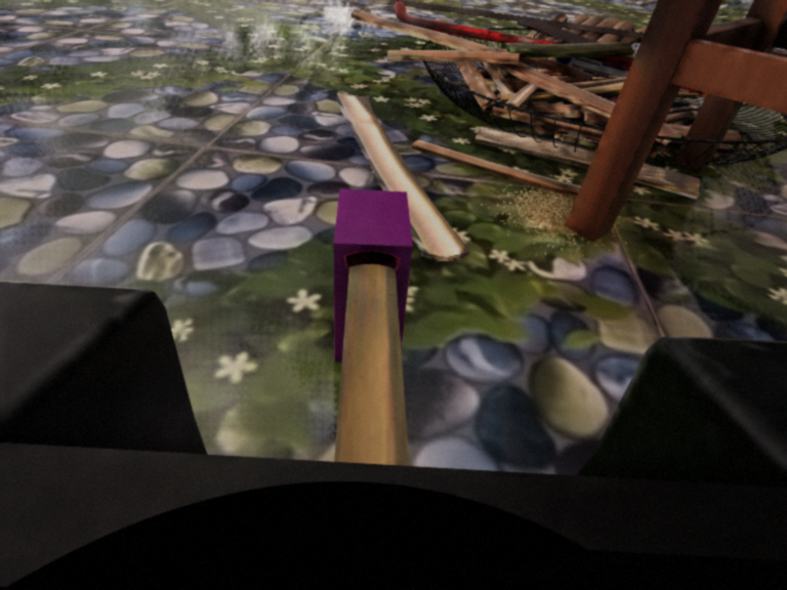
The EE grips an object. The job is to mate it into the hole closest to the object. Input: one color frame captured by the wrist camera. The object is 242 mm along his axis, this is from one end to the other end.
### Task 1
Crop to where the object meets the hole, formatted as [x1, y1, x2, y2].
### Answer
[250, 180, 460, 390]
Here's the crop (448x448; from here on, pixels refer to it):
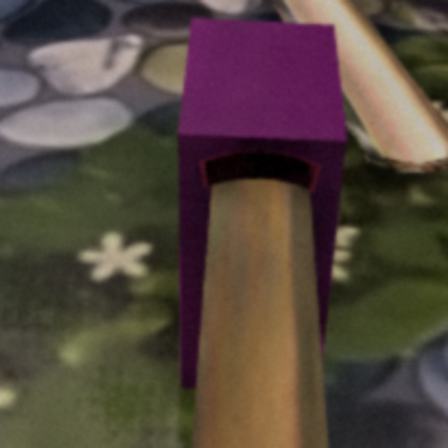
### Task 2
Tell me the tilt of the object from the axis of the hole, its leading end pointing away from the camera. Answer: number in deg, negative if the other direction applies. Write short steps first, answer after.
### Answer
Leading end at [260, 191]
50 mm back along its center line: [260, 329]
If it were straight, that would be at [260, 347]
The difference has a component of 16.9 px toward the camera
At about 3.86 px/mm, that's 16.9 / 3.86 = 4.4 mm
Its rear end leans asin(4.4 / 50) = 5° that way, so its leading end points away from the camera
Answer: 5
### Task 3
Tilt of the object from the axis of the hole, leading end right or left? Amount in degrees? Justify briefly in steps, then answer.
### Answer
Leading end at [260, 191]
50 mm back along its center line: [260, 329]
If it were straight, that would be at [260, 347]
The difference has a component of 0.2 px right
At about 5.34 px/mm, that's 0.2 / 5.34 = 0.0 mm
Its rear end leans asin(0.0 / 50) = 0° that way
Answer: 0°
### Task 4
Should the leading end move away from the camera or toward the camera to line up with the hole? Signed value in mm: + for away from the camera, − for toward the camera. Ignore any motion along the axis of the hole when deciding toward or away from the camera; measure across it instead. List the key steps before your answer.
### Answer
Leading end at [260, 191], hole at [260, 169]
Gap along the axis ≈ 4.6 mm
Pushed straight in, it lands at [261, 179]
Its miss has a component of 10.0 px away from the camera
Scale that way ≈ 3.6 px/mm
Offset = 10.0 / 3.6 = 2.8 mm
Answer: -2.8
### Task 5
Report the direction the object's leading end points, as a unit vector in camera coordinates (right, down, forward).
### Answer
[-0.03, -0.56, 0.83]
